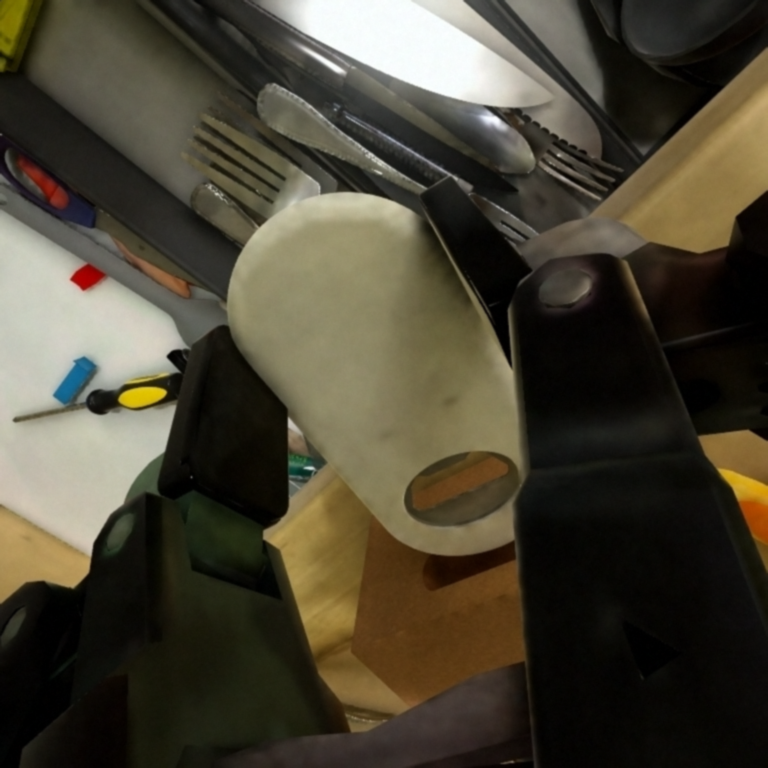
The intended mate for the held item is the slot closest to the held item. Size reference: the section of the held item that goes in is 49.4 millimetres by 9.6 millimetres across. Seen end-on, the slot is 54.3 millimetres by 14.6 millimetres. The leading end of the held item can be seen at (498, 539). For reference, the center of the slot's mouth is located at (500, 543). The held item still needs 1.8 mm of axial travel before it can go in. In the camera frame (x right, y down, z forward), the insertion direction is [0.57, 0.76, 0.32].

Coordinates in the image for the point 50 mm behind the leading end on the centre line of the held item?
(417, 419)
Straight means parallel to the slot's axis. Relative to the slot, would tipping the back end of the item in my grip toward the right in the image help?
No
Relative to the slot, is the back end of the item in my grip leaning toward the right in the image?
Yes
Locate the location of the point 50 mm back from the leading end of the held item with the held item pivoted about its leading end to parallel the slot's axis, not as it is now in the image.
(403, 414)
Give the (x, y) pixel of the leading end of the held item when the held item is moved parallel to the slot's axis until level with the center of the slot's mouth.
(501, 543)
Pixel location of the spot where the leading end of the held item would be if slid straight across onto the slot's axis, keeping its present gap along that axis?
(497, 539)
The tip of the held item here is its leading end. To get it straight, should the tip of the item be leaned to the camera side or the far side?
Lean it 7° to the camera side.
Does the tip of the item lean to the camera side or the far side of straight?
It leans to the far side, by 7°.
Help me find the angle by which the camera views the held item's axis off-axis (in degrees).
39°
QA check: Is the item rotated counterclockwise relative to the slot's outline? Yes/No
Yes
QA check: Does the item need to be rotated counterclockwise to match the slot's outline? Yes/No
No
